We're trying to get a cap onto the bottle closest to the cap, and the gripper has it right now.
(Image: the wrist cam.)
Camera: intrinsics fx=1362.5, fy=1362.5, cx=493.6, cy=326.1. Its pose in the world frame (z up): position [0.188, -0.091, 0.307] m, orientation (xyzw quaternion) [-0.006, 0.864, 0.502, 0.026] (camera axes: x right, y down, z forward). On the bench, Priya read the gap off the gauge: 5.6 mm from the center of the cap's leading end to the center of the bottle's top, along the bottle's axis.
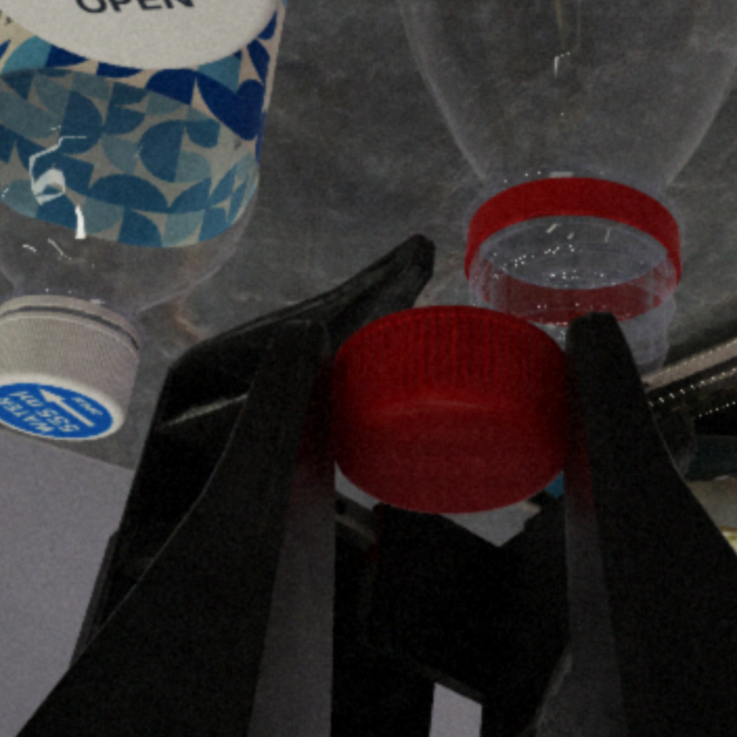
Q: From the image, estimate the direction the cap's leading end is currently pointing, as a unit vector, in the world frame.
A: [0.06, 0.10, -0.99]

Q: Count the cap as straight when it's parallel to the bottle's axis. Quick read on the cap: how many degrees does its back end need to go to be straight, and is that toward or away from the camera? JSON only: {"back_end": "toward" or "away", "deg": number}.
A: {"back_end": "away", "deg": 6}

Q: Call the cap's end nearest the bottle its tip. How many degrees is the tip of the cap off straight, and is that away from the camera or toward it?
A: 6°, away from the camera

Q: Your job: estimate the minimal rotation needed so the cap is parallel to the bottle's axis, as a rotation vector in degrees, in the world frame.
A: [-6, 3, 0]

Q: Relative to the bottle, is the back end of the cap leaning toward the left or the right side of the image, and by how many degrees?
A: Toward the right side, 3 degrees

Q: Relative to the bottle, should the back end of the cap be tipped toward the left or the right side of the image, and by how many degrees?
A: Toward the left side, 3 degrees

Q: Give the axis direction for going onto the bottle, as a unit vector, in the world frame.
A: [0.00, 0.00, -1.00]

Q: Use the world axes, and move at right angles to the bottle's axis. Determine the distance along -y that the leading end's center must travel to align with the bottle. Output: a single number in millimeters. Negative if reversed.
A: -3.8

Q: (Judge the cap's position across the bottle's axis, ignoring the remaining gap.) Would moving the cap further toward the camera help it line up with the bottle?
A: No

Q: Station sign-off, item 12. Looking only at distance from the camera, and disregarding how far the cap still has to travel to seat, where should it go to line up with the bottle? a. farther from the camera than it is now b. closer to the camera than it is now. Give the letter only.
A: a
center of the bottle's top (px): [570, 353]
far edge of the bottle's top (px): [564, 397]
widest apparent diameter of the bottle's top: 190 px
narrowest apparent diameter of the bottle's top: 91 px
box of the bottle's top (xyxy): [475, 305, 665, 396]
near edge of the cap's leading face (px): [449, 304]
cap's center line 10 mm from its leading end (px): [450, 445]
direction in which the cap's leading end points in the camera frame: [-0.01, -0.81, 0.58]
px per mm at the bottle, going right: 8.0
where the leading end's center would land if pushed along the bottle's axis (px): [454, 334]
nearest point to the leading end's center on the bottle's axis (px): [568, 393]
